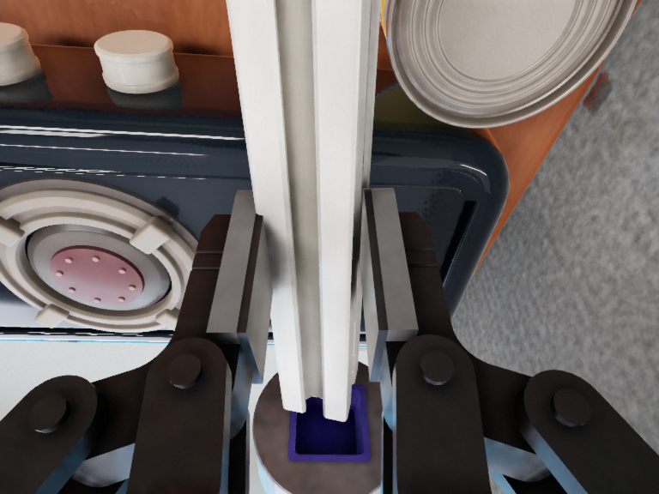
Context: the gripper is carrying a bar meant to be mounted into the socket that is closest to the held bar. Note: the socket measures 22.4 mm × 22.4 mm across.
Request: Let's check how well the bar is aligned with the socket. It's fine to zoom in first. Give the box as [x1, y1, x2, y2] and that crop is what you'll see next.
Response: [150, 154, 490, 494]
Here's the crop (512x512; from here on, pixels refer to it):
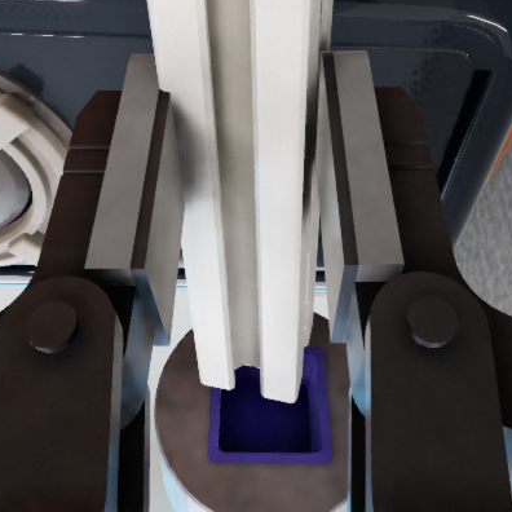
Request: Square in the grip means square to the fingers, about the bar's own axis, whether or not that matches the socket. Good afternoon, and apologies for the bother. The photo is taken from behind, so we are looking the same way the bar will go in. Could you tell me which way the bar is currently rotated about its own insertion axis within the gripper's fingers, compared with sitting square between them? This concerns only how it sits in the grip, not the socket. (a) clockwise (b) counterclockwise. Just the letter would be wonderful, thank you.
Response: a
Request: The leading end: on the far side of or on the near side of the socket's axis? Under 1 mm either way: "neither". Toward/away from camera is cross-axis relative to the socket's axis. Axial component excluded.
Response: far side
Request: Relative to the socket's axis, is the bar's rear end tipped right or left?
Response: left
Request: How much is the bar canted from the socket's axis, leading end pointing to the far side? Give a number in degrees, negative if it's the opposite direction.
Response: -5
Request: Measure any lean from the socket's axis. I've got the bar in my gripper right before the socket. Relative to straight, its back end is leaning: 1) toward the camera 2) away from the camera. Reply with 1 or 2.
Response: 2
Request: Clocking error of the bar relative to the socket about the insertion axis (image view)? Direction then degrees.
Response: CW 14 deg
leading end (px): (258, 349)
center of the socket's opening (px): (269, 400)
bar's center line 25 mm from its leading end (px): (256, 278)
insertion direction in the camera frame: [-0.07, 0.71, 0.70]
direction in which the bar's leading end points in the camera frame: [0.01, 0.77, 0.63]
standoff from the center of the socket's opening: 0.010 m
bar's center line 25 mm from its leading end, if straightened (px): (265, 288)
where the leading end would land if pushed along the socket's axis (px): (256, 370)
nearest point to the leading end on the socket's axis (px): (272, 380)
